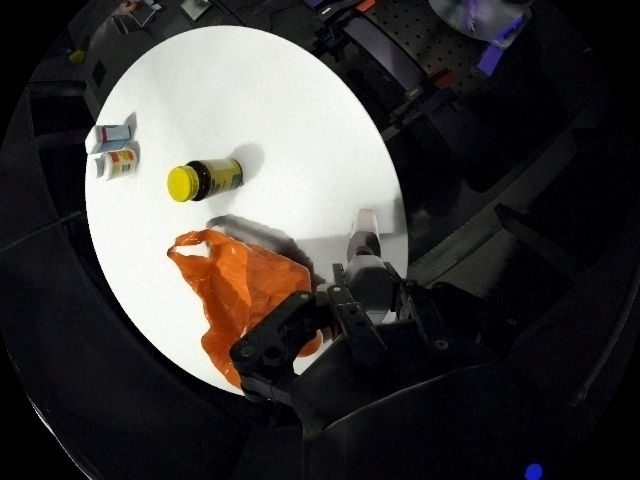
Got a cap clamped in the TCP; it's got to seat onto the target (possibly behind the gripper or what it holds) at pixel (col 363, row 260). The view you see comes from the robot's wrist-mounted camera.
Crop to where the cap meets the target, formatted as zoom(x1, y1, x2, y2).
zoom(320, 230, 420, 330)
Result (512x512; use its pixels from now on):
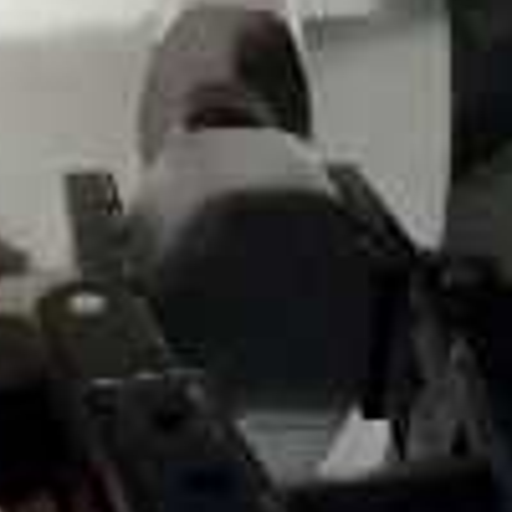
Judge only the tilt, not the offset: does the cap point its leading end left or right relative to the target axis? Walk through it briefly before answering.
Leading end at (224, 281)
20 mm back along its center line: (254, 357)
If it were straight, that would be at (216, 365)
The difference has a component of 36.7 px right
At about 8.12 px/mm, that's 36.7 / 8.12 = 4.5 mm
Its rear end leans asin(4.5 / 20) = 13° that way, so its leading end points left
Answer: Left
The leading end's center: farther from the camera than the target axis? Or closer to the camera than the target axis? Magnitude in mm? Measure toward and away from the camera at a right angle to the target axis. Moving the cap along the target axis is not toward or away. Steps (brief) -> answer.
Leading end at (224, 281), target at (221, 154)
Gap along the axis ≈ 41.9 mm
Pushed straight on, it lands at (234, 152)
Its miss has a component of 3.2 px closer to the camera
Scale that way ≈ 5.35 px/mm
Offset = 3.2 / 5.35 = 0.6 mm
Answer: 0.6 mm closer
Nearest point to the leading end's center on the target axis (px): (208, 283)
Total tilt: 14°
